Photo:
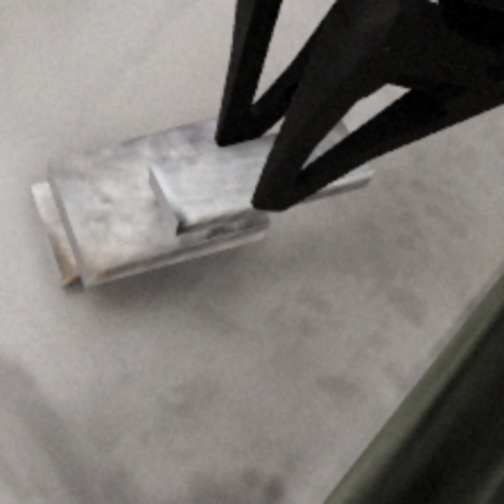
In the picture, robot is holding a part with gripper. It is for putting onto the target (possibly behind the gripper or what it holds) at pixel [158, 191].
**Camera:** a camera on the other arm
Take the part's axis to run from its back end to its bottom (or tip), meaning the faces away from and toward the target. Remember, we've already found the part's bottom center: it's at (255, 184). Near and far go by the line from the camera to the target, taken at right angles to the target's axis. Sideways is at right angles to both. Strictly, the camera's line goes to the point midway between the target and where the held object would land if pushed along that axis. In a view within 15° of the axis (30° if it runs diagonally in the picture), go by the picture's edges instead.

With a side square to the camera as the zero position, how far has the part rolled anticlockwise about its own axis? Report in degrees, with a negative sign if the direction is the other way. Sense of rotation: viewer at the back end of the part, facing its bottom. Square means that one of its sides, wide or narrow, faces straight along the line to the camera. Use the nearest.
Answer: +35
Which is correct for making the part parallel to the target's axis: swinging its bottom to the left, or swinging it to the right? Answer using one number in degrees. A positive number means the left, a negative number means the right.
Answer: +6
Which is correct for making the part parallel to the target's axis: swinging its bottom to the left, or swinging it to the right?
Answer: left
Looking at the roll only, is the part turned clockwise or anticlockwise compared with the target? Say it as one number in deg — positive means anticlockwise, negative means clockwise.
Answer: 0
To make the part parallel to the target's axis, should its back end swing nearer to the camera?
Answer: yes
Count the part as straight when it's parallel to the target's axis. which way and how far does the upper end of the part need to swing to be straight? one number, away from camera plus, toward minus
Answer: -8°
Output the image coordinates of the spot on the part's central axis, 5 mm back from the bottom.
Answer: (258, 174)
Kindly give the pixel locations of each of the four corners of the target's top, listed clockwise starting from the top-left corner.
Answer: (47, 160), (226, 112), (272, 222), (87, 273)
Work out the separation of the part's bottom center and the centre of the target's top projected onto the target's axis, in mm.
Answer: 10.7
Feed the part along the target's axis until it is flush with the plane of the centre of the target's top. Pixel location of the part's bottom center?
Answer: (247, 200)
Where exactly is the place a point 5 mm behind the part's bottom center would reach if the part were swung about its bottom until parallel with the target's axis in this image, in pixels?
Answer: (259, 176)
